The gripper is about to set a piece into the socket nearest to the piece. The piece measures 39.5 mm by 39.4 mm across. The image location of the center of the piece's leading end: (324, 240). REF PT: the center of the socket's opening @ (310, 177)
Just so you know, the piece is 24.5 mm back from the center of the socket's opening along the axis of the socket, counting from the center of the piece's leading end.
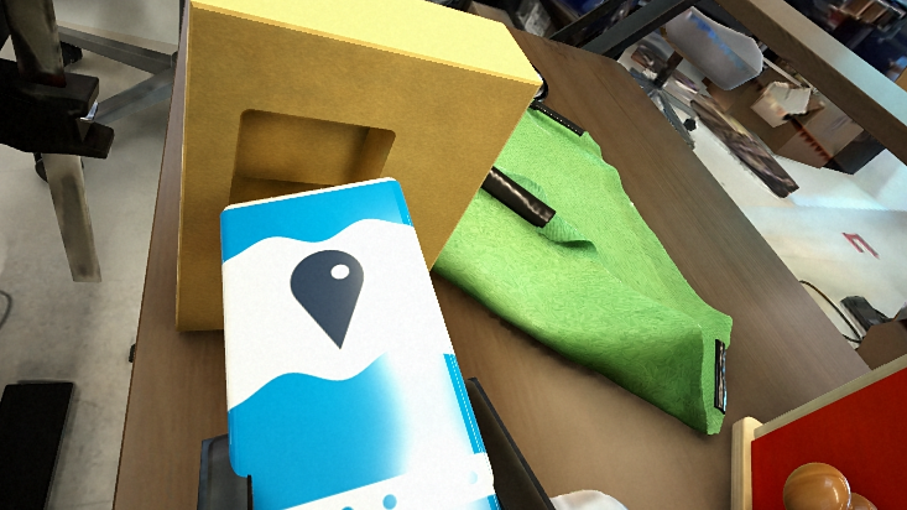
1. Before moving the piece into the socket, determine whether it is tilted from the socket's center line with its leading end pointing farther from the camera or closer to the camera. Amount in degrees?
0 degrees

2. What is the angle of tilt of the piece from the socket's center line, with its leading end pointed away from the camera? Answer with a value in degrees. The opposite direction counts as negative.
0

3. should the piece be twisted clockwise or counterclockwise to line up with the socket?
clockwise

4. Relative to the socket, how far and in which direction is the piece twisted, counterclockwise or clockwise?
It's twisted 22° counterclockwise.

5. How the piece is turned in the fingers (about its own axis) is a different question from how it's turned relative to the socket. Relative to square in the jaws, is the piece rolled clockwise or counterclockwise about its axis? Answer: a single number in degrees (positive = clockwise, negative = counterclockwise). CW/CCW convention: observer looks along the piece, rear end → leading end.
-10

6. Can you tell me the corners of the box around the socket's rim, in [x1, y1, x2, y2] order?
[226, 107, 398, 227]

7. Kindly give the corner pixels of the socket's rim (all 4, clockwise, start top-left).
(241, 107), (398, 130), (359, 227), (226, 221)

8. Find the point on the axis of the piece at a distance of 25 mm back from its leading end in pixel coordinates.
(340, 325)

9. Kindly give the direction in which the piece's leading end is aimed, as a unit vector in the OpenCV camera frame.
[-0.28, -0.77, 0.58]

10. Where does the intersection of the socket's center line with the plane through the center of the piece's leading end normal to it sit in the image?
(322, 244)
